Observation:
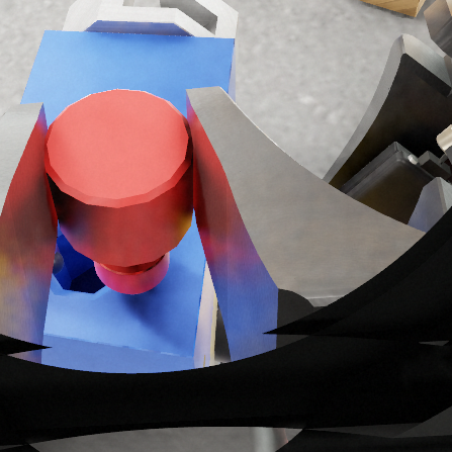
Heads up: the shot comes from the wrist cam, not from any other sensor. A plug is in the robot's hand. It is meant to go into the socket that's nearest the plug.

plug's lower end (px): x=132, y=269
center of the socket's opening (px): x=85, y=252
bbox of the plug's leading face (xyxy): [101, 242, 164, 297]
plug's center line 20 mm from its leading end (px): x=126, y=218
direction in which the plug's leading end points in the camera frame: [0.12, 0.66, 0.74]
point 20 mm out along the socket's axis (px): x=68, y=207
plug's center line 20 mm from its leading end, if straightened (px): x=120, y=223
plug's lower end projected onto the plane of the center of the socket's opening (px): x=134, y=273

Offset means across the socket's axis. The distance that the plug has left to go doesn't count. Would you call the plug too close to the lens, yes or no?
Yes

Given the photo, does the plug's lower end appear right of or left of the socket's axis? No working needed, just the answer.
right

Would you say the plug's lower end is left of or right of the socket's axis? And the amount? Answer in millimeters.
8.9 mm right

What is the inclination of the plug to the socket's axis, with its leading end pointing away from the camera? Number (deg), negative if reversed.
-2.4

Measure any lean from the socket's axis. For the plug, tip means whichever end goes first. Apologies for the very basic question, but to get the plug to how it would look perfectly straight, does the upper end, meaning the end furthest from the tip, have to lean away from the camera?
No

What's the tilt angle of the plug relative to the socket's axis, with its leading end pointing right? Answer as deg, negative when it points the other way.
-4.3

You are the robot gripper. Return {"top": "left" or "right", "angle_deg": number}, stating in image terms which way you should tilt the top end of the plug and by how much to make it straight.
{"top": "left", "angle_deg": 4.3}
